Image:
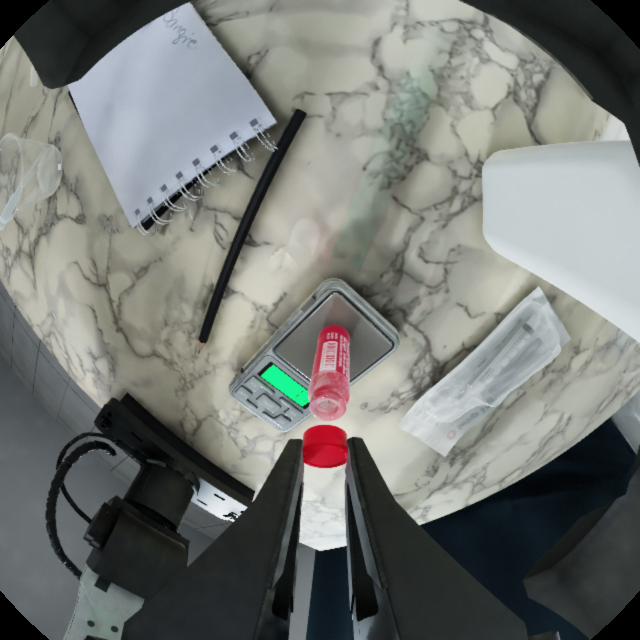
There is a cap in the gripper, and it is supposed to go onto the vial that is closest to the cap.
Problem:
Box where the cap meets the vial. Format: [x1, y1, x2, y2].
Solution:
[240, 370, 370, 500]
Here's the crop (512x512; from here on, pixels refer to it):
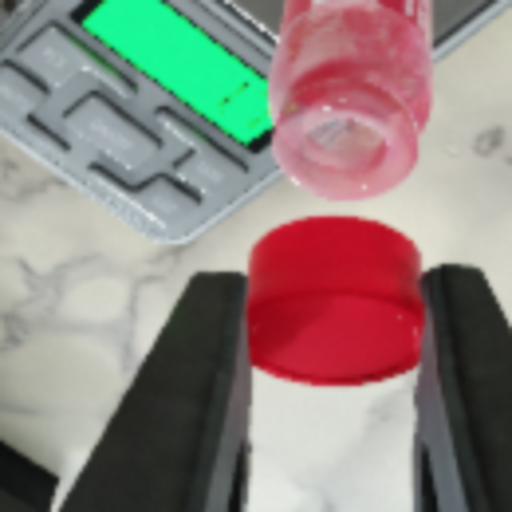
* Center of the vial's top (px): (344, 154)
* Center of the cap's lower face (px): (335, 261)
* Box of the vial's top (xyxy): [271, 100, 417, 204]
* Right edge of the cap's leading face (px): (422, 264)
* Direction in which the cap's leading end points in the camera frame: [0.02, -0.56, 0.83]
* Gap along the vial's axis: 18.1 mm
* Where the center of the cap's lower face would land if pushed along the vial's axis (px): (347, 132)
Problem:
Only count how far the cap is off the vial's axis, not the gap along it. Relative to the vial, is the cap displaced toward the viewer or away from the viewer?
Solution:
Toward the viewer
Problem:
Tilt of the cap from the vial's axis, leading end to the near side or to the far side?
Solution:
Near side
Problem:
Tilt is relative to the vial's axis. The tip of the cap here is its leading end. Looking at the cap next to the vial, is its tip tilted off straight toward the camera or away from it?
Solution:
Its tip is tilted off toward the camera.
